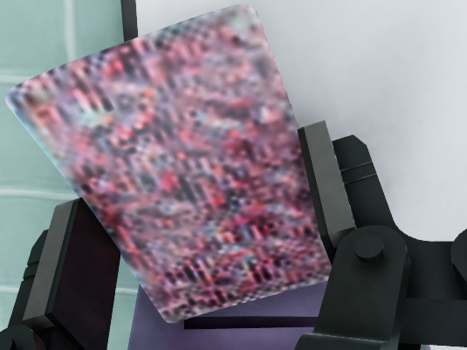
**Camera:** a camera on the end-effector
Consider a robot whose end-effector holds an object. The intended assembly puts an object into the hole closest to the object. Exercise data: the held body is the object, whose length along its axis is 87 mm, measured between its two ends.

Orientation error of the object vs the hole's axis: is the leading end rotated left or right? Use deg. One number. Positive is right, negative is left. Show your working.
Leading end at [257, 298]
50 mm back along its center line: [191, 173]
If it were straight, that would be at [261, 146]
The difference has a component of 66.7 px left
At about 4.05 px/mm, that's 66.7 / 4.05 = 16.5 mm
Its rear end leans asin(16.5 / 50) = 19° that way, so its leading end points right
So: 19
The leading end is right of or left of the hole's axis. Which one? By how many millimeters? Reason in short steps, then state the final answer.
Leading end at [257, 298], hole at [282, 321]
Gap along the axis ≈ 11.3 mm
Pushed straight in, it lands at [257, 327]
Its miss has a component of 25.3 px left
Scale that way ≈ 3.32 px/mm
Offset = 25.3 / 3.32 = 7.6 mm
So: 7.6 mm left
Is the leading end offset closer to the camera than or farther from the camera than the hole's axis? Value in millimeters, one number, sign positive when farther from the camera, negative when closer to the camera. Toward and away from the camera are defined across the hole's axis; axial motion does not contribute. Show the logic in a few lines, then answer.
Leading end at [257, 298], hole at [282, 321]
Gap along the axis ≈ 11.3 mm
Pushed straight in, it lands at [257, 327]
Its miss has a component of 7.0 px closer to the camera
Scale that way ≈ 2.39 px/mm
Offset = 7.0 / 2.39 = 2.9 mm
So: -2.9
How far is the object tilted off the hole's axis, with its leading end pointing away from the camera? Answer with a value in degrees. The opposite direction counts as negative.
11
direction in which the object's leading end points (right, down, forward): [0.34, 0.74, 0.58]
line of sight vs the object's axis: 42°
